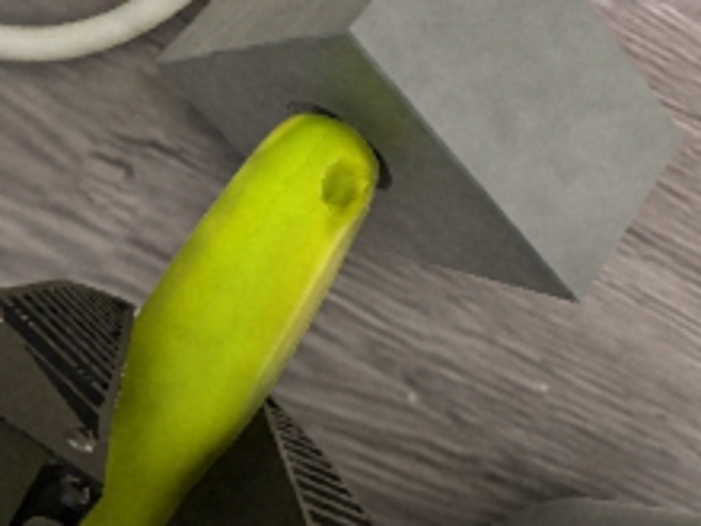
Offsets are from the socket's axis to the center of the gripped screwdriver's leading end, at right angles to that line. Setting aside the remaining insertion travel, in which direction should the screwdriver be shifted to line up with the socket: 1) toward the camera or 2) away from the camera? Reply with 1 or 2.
2
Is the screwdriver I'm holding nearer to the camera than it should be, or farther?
It's nearer than it should be.
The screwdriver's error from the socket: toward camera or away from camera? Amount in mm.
Toward camera, 11 mm.
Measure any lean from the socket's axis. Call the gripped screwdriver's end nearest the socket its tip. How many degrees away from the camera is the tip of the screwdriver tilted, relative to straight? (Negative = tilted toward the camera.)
-2°
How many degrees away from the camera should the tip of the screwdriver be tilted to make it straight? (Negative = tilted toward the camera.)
2°
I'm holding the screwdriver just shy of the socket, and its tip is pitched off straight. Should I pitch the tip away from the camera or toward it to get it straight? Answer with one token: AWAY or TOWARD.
AWAY
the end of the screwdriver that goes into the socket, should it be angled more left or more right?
right
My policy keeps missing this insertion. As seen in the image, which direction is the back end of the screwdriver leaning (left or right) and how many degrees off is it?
Right, 6 degrees
